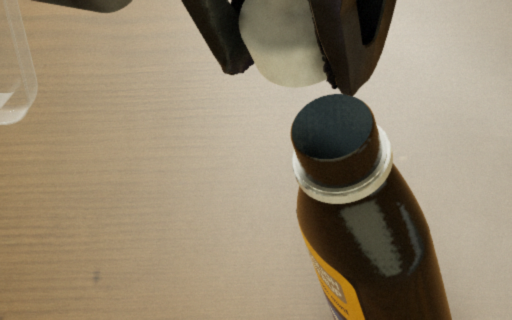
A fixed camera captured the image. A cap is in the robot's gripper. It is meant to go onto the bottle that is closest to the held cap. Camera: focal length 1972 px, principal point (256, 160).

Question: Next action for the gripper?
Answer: Tilt the cap's upper end 5.8° to the right, pivoting on its lower end. Then slide it straight on.
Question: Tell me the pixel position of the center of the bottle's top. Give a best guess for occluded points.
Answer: (332, 126)
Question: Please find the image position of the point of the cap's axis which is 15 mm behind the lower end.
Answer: (289, 10)
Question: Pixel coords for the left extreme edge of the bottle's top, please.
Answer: (290, 139)
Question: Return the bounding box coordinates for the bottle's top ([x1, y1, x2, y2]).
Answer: [289, 92, 375, 161]
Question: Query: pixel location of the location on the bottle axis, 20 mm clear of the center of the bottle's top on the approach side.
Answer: (318, 83)
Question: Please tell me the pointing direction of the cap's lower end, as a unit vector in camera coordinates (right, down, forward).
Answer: [0.31, 0.54, 0.78]
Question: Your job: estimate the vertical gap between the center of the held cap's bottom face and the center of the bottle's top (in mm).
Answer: 38 mm
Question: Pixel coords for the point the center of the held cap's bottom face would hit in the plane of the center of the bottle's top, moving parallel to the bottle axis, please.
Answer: (332, 125)
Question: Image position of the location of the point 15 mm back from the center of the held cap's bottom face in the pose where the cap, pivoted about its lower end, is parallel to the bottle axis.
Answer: (294, 7)
